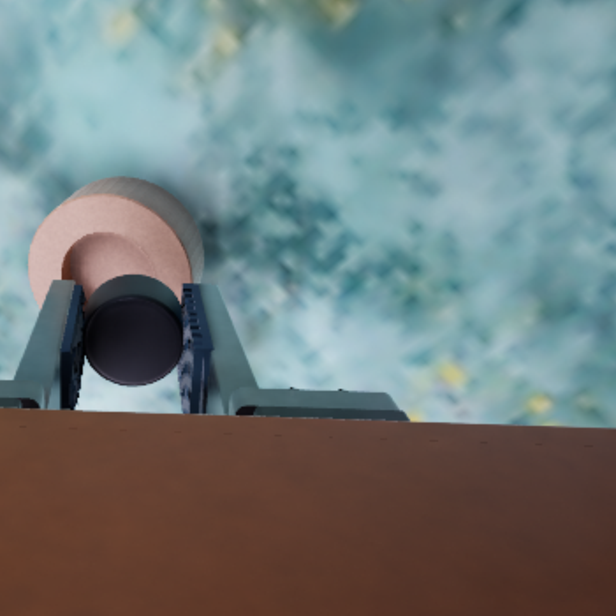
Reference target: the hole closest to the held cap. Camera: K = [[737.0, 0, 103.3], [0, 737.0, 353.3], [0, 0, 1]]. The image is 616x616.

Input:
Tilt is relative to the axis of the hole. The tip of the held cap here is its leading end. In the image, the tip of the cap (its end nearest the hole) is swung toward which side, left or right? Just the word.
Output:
left
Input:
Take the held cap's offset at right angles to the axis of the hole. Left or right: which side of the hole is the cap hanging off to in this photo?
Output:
right
